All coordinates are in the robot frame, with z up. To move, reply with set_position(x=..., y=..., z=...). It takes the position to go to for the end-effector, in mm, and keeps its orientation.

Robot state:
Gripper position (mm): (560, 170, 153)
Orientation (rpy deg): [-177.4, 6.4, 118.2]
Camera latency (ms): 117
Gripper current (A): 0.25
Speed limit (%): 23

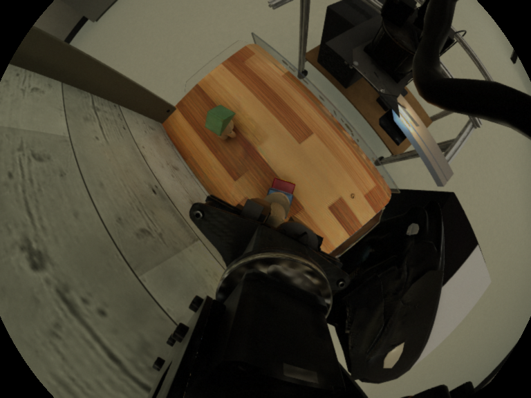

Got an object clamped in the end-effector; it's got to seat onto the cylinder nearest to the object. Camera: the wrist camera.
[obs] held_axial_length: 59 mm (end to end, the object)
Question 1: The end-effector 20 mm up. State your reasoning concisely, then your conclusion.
Now at (560, 170, 153)
Move by (0, 0, 20)
x: 560 + 0 = 560
y: 170 + 0 = 170
z: 153 + 20 = 173
Answer: set_position(x=560, y=170, z=173)
